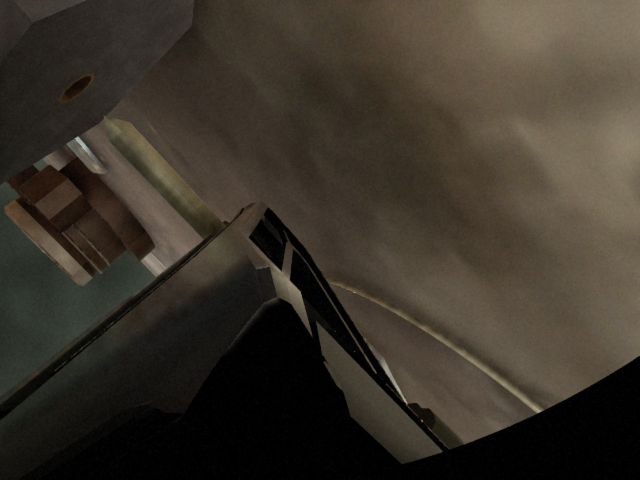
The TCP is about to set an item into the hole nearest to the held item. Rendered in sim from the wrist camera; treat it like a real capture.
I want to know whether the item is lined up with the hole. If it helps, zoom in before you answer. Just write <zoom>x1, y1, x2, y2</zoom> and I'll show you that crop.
<zoom>10, 50, 210, 250</zoom>
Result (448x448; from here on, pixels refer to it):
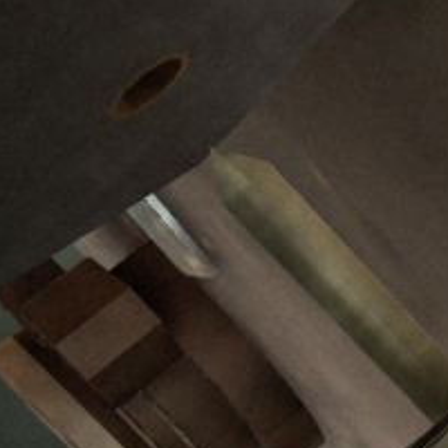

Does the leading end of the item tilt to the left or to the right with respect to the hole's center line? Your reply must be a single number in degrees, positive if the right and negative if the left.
0

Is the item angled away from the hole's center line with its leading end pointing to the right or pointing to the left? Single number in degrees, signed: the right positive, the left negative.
0

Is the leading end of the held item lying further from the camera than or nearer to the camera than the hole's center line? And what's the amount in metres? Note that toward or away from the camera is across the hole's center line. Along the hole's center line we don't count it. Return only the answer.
further, 0.006 m

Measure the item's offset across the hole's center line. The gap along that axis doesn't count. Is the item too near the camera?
No

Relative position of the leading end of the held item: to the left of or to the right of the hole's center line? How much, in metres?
0.000 m

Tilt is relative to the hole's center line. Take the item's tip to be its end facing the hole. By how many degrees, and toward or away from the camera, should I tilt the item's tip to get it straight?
15 degrees, away from the camera.

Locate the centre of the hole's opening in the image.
[149, 86]

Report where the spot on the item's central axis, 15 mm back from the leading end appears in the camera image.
[377, 322]

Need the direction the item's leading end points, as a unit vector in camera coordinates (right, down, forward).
[-0.58, -0.69, -0.42]

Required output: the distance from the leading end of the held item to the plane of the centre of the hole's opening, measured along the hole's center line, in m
0.003 m

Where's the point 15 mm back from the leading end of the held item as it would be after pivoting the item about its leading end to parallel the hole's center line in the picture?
[379, 327]

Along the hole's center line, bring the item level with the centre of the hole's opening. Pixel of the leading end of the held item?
[172, 105]
